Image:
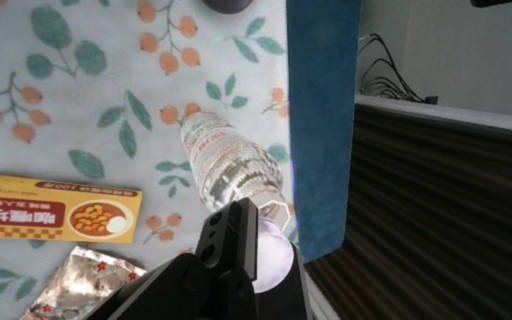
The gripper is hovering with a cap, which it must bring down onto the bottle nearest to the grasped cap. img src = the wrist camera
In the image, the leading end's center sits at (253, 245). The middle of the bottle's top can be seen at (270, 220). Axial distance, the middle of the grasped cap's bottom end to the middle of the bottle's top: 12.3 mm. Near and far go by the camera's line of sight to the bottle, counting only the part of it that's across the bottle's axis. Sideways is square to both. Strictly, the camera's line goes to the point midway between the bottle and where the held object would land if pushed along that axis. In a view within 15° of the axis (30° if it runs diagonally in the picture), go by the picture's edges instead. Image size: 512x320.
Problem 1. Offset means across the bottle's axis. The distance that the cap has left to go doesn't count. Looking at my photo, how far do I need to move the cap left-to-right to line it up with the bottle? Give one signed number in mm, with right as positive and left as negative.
+14.0 mm
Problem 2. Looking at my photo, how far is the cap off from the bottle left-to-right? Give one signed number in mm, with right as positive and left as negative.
-14.0 mm
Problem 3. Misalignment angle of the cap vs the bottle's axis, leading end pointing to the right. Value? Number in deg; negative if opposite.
0
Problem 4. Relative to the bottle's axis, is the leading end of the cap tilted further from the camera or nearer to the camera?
further
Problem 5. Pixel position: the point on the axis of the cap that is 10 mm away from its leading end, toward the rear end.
(259, 259)
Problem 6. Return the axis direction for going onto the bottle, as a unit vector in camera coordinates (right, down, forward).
[-0.36, -0.34, 0.87]
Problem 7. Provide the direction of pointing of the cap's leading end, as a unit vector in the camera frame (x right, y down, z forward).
[-0.31, -0.26, 0.92]
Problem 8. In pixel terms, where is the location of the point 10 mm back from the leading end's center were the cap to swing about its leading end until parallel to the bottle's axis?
(261, 260)
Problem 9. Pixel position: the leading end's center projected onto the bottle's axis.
(280, 234)
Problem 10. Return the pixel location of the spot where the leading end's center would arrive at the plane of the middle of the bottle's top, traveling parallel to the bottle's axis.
(245, 230)
